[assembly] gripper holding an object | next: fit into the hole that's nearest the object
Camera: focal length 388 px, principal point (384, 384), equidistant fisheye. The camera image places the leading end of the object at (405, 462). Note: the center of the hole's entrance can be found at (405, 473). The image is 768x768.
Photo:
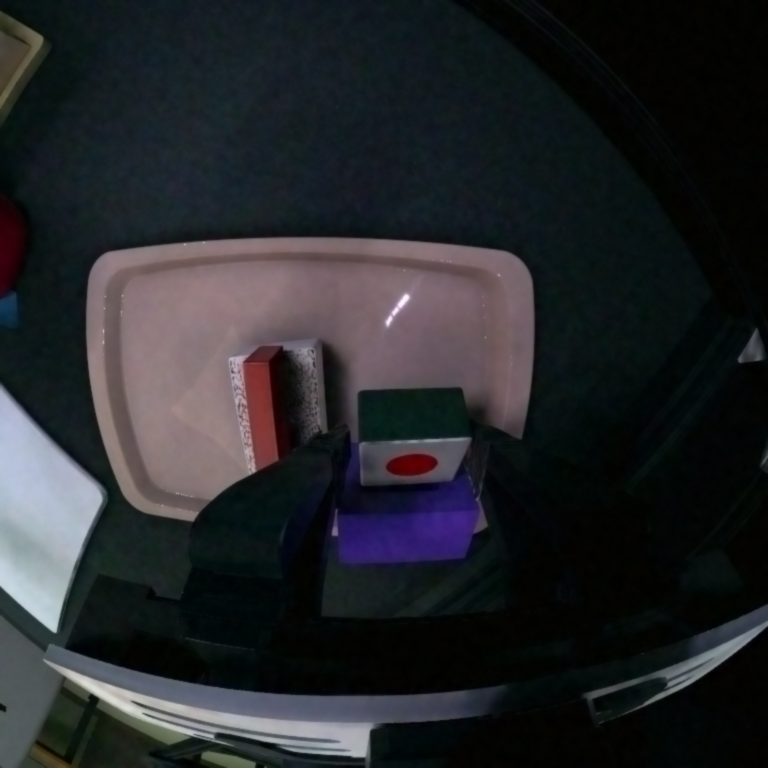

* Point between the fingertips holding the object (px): (408, 429)
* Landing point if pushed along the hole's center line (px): (404, 472)
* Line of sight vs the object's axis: 26.4°
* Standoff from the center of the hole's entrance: 5.7 mm
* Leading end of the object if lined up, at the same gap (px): (406, 462)
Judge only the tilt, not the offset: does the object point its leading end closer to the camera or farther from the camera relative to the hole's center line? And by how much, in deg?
Farther, 22.5°
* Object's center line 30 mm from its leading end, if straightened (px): (412, 400)
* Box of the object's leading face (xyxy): [359, 438, 453, 487]
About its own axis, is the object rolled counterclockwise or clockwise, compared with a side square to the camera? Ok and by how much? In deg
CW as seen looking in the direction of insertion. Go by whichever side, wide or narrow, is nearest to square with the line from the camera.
Counterclockwise, 11.9°
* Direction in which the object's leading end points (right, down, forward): [-0.01, 0.61, 0.79]
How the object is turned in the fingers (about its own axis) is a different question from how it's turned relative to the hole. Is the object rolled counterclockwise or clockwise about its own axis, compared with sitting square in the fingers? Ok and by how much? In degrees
Counterclockwise, 2.8°
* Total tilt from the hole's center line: 22.5°
